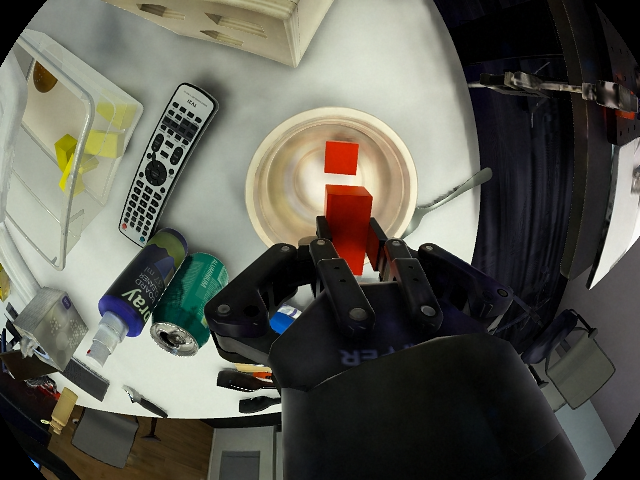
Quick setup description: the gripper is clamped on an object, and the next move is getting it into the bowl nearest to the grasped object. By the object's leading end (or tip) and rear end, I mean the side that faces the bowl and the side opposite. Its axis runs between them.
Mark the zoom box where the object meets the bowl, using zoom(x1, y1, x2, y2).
zoom(220, 70, 540, 390)
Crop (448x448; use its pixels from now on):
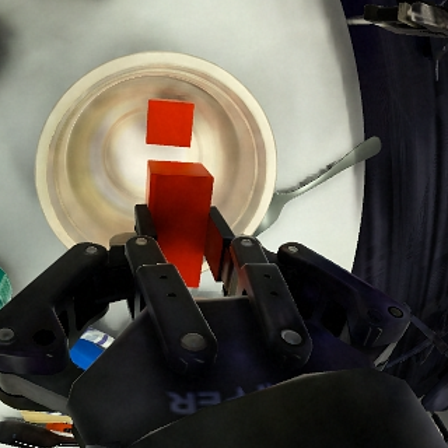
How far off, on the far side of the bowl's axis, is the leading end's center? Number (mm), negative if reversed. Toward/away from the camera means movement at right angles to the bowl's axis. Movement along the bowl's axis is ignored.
10.4
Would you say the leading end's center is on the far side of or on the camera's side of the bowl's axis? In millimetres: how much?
Far side, 10.4 mm
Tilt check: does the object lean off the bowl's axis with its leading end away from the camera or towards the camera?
Away
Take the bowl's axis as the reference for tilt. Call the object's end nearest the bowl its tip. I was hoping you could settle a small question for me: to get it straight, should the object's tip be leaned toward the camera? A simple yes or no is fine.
Yes
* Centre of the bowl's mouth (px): [159, 179]
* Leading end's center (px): [170, 213]
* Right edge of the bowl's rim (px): [264, 146]
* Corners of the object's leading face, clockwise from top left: [147, 159], [202, 162], [190, 261], [141, 260]
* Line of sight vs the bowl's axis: 21 degrees
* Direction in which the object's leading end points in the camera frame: [-0.03, -0.42, 0.91]
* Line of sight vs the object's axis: 22 degrees
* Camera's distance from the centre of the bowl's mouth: 21.6 cm
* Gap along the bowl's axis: 27.7 mm
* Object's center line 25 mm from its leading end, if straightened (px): [177, 235]
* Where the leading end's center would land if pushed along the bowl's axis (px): [164, 194]
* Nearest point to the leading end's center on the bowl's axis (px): [165, 197]
